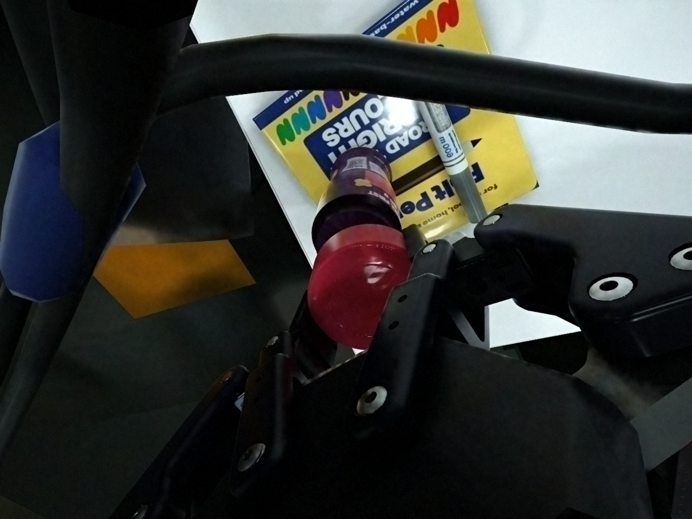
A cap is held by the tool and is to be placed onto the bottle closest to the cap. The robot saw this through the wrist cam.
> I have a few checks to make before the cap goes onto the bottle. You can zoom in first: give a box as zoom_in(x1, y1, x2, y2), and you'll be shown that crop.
zoom_in(240, 140, 460, 360)
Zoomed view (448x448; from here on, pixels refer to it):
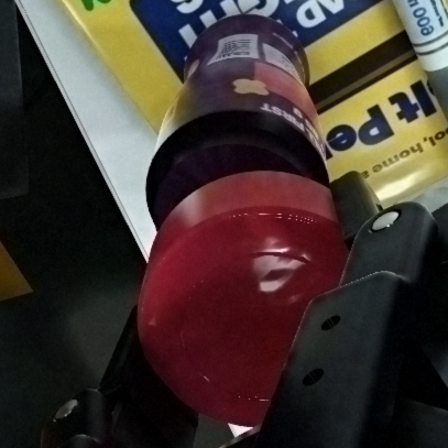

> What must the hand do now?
Swing the cap's back end 2° left and 9° away from the camera, pivoting on its leading end. Shift the cap 0.68 cm left and 0.31 cm away from the camera. Then push it straight on.

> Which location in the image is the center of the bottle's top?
(235, 219)

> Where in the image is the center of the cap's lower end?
(261, 279)

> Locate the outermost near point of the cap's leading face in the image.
(267, 170)

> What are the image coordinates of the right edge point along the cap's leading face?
(376, 282)

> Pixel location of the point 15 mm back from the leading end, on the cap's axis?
(264, 314)

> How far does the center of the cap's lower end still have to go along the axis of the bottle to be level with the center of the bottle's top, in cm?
2.93 cm

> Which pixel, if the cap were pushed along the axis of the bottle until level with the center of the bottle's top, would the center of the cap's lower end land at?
(262, 210)

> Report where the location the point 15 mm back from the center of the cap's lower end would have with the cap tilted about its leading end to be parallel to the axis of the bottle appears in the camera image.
(261, 323)
